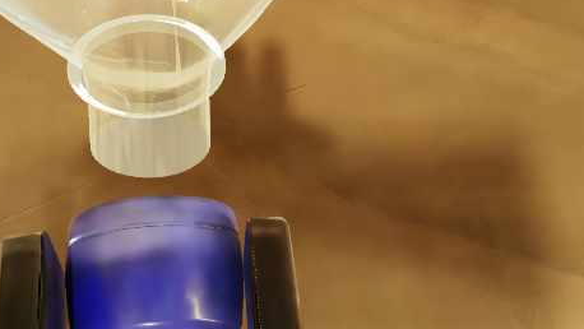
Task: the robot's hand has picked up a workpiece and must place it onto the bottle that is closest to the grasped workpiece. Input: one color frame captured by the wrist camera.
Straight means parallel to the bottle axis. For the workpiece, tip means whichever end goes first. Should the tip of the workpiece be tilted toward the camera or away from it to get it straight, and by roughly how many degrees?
Away from the camera, 14°
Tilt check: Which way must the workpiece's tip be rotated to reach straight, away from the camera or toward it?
The tip must be rotated 14° away from the camera.
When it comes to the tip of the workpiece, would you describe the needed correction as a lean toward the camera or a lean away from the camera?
Away
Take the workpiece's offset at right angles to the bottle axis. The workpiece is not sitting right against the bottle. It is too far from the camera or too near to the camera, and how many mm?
Too far from the camera, by 1.8 mm.
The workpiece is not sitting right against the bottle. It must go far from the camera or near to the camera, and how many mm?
Near to the camera, by 1.8 mm.
